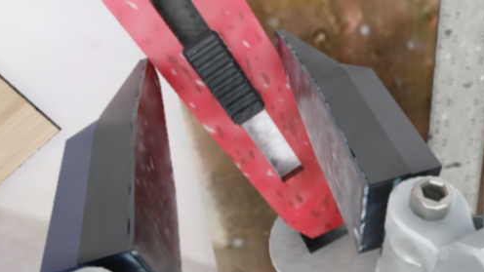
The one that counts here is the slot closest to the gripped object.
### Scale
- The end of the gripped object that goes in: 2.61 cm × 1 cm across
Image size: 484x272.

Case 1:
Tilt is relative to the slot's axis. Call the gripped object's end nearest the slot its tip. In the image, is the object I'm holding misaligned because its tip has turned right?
Yes
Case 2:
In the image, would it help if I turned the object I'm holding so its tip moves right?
No
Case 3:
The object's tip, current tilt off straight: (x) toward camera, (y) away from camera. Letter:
x
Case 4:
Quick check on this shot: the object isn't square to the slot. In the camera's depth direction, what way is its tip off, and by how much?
Toward the camera, 5.7°
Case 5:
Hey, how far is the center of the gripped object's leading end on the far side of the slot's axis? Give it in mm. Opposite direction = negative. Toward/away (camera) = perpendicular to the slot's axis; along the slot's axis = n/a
0
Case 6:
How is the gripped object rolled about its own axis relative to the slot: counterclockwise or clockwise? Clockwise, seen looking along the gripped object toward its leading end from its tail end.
Clockwise
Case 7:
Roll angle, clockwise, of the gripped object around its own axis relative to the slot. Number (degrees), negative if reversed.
+3.5
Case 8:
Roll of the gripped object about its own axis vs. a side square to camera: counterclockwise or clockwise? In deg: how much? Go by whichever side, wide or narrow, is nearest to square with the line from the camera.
Clockwise, 3.9 degrees
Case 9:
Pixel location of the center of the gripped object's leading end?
(334, 219)
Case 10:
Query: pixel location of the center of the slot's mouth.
(337, 225)
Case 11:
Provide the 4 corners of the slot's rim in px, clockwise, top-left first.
(299, 232), (362, 199), (377, 217), (310, 253)
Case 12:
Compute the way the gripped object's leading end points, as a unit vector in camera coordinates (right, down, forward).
[0.48, 0.70, 0.53]
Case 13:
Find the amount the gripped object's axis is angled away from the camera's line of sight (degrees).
49.5 degrees
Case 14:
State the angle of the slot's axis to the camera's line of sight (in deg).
42.1 degrees
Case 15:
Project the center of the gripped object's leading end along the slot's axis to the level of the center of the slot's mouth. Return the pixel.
(337, 225)
